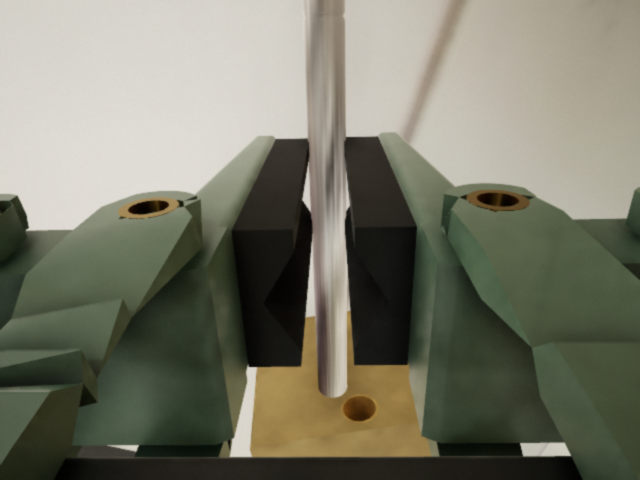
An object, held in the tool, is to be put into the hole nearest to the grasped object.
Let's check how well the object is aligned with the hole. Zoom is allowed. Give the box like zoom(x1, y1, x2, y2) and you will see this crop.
zoom(240, 300, 420, 480)
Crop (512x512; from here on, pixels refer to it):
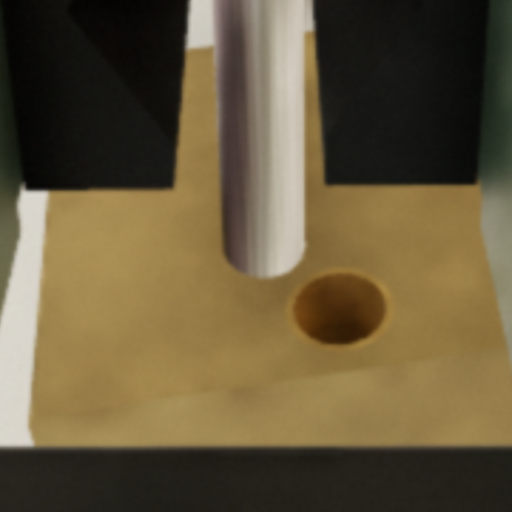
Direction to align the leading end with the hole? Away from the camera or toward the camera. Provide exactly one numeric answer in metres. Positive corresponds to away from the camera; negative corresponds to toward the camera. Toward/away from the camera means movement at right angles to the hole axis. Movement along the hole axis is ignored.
-0.001
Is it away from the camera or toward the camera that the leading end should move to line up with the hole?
Toward
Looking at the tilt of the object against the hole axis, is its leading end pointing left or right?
Left
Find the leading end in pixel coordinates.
(263, 249)
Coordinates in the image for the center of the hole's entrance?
(339, 308)
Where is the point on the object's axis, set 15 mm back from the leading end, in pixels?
(260, 130)
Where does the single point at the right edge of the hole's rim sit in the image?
(385, 302)
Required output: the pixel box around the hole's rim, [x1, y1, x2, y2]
[293, 273, 386, 345]
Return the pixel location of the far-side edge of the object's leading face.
(260, 220)
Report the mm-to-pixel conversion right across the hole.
9.8
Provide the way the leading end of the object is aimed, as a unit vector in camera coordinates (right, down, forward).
[0.03, 0.90, 0.44]
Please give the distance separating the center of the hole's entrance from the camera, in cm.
13.9 cm
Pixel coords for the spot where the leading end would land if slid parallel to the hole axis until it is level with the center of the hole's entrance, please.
(271, 306)
